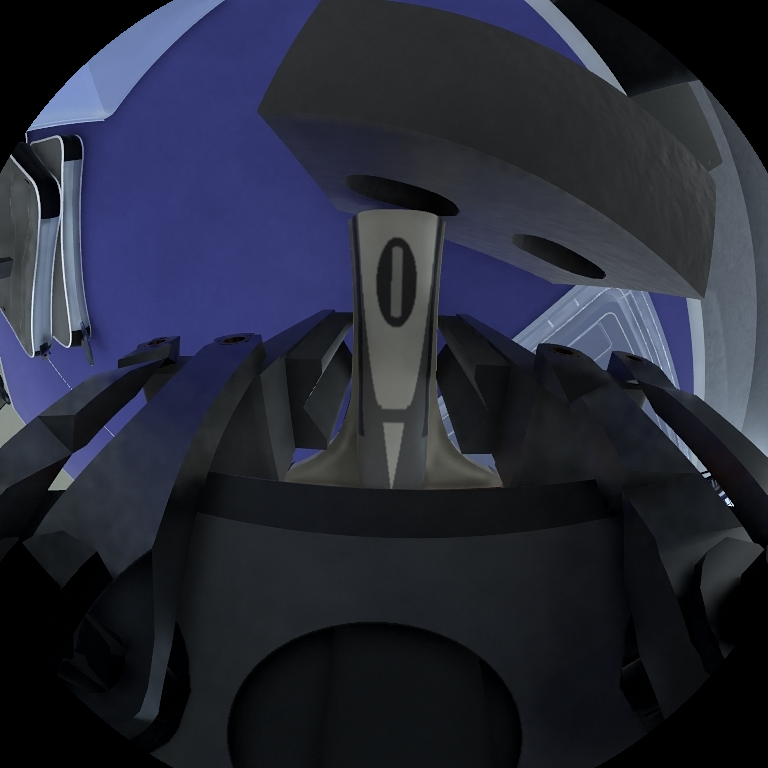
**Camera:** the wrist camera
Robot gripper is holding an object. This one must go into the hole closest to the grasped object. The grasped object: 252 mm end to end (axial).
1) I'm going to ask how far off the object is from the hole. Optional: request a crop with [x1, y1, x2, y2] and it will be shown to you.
[110, 90, 560, 540]
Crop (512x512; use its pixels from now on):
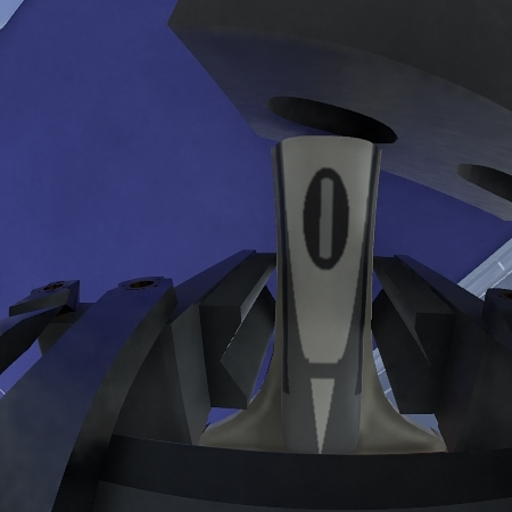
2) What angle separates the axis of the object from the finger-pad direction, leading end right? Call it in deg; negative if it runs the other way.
-1
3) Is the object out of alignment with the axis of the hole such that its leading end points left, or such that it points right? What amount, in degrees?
14° left
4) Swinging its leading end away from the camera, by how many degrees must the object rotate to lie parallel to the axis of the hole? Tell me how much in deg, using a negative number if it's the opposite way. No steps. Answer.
-11
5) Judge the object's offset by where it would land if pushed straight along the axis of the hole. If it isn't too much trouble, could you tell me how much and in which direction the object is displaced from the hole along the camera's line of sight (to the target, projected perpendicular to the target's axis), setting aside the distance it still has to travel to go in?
13 mm away from the camera
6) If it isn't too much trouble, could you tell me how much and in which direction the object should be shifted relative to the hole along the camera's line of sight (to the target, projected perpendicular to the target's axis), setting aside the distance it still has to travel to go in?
13 mm toward the camera
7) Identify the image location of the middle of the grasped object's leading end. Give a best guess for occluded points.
[326, 149]
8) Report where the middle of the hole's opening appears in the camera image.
[331, 120]
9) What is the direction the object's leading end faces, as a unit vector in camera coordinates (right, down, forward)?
[0.02, -0.99, -0.15]
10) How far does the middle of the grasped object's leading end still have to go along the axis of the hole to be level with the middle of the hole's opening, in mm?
6 mm
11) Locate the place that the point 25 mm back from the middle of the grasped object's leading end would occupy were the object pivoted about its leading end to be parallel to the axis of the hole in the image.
[305, 221]
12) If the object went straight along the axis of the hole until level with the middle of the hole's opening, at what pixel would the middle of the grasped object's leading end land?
[331, 132]
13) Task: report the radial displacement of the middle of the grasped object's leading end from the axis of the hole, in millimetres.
13
